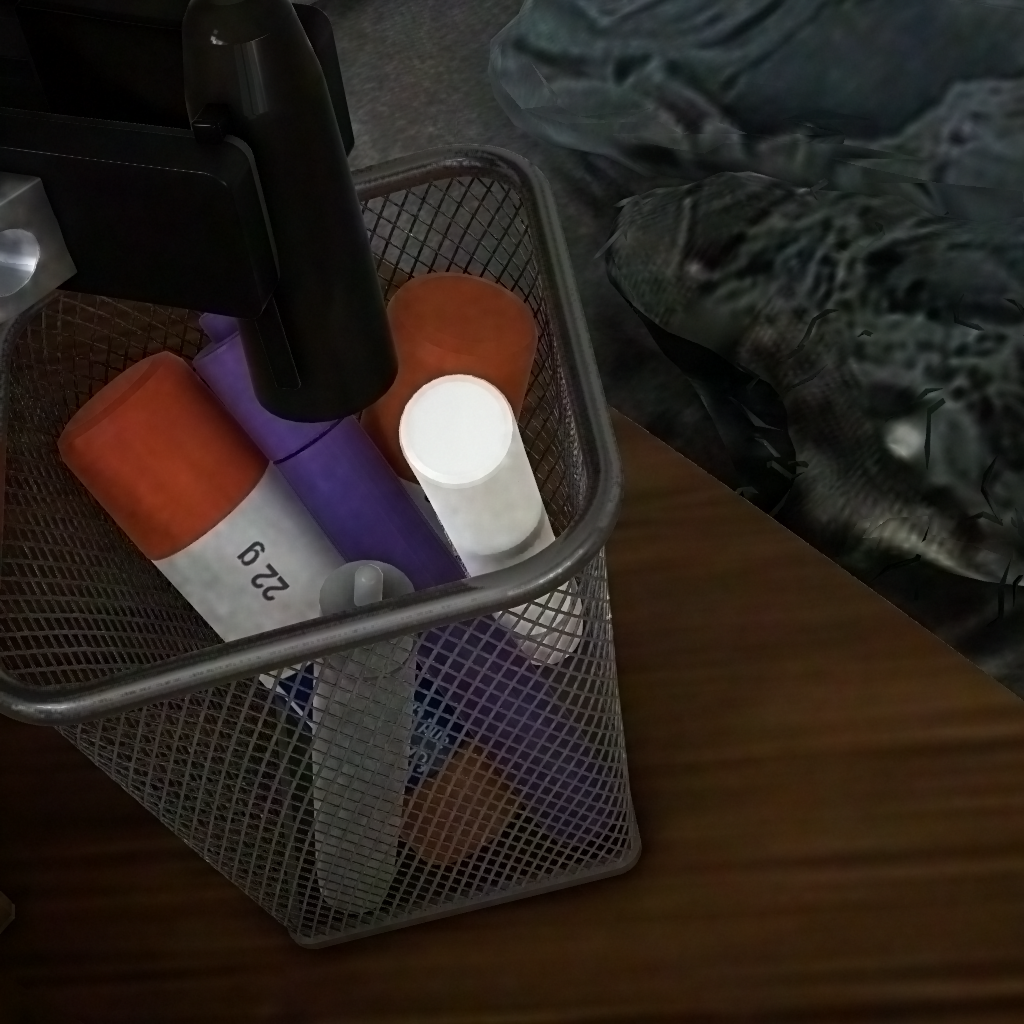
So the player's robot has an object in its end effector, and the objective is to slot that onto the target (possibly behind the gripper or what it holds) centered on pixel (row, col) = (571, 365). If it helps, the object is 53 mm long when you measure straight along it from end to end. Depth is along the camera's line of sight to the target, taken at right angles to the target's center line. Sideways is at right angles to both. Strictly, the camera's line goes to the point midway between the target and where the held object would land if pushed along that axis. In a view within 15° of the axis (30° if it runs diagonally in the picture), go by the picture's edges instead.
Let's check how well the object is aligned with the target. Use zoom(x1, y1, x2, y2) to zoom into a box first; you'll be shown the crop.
zoom(0, 100, 620, 720)
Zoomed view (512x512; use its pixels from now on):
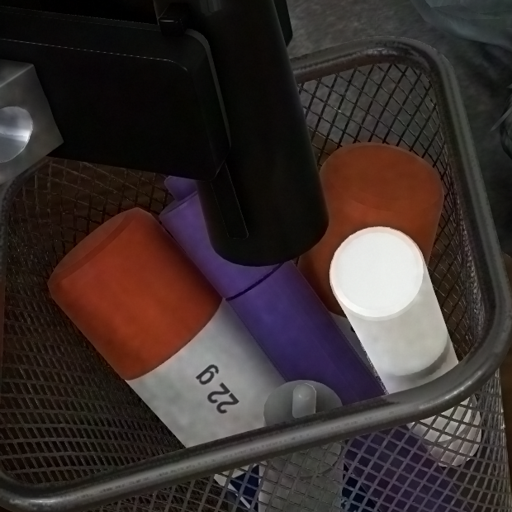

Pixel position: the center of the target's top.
(301, 388)

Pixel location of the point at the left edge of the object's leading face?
(211, 247)

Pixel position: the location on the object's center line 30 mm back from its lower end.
(227, 60)

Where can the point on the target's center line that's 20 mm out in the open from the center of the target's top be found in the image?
(264, 314)

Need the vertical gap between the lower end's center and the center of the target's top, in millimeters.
40.1 mm

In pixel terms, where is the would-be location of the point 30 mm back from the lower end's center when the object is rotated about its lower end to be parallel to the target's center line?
(199, 77)

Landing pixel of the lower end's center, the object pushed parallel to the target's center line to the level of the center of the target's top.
(344, 388)

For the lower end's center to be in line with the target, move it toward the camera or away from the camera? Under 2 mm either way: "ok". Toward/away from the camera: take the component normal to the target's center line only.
Away

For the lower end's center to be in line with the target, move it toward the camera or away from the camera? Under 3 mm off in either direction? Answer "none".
Away

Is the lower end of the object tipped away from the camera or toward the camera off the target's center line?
Toward

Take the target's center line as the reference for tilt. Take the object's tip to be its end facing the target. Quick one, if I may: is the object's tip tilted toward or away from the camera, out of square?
Toward

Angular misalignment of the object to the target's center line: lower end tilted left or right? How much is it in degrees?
Left, 9°

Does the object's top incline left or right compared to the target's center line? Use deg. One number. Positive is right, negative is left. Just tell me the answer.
+9
